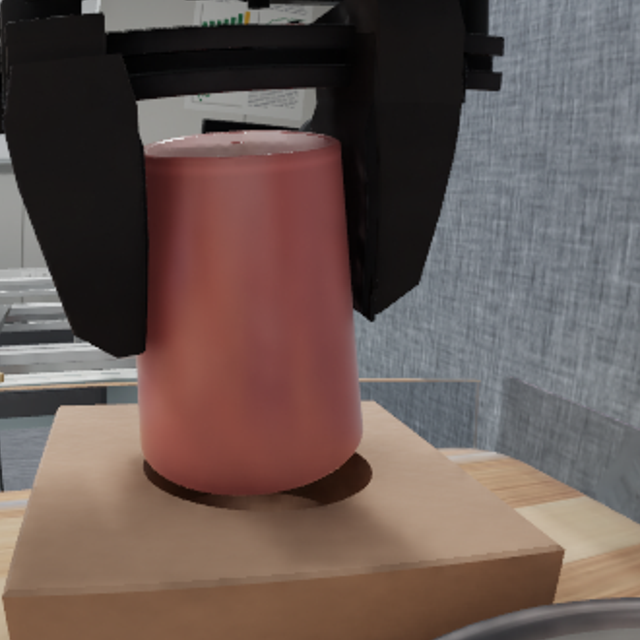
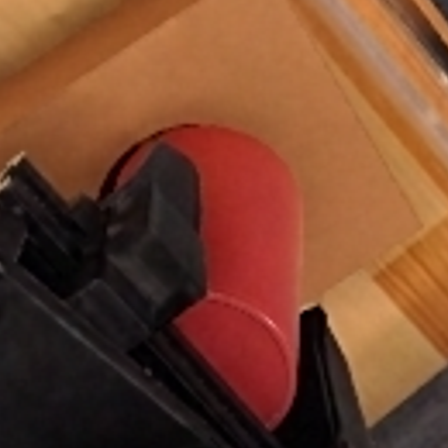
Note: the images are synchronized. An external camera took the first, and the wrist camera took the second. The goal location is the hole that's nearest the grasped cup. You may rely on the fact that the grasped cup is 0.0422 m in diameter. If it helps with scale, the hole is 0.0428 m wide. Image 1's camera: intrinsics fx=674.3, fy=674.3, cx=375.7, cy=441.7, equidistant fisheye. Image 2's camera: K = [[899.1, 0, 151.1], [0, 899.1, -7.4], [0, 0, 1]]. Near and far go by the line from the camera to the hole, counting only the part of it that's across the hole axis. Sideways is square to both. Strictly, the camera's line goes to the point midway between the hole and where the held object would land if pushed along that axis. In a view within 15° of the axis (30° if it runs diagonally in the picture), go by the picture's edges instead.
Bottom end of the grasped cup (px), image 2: (206, 212)

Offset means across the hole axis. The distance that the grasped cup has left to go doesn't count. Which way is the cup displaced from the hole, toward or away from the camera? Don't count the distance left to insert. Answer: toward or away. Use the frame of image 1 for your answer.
away
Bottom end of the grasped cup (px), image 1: (251, 428)

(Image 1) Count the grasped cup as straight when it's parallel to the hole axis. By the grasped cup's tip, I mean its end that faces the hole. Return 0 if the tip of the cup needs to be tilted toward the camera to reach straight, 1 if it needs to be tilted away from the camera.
0
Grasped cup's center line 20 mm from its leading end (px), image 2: (204, 263)
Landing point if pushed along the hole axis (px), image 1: (250, 457)
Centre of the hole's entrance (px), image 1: (257, 463)
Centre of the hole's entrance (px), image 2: (188, 211)
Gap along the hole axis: 5.8 mm

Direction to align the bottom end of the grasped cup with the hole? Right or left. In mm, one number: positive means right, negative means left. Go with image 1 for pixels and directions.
+1.5
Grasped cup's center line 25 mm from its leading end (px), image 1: (243, 304)
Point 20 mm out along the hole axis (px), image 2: (210, 259)
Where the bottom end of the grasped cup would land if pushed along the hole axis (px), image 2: (200, 199)

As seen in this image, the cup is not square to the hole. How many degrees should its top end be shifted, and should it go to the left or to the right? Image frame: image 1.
5 degrees, to the right

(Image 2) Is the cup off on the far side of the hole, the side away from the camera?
No

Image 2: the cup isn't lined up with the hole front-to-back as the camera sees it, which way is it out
forward, toward the camera

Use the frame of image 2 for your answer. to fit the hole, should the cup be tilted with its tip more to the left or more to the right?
left

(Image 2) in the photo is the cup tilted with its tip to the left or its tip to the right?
right
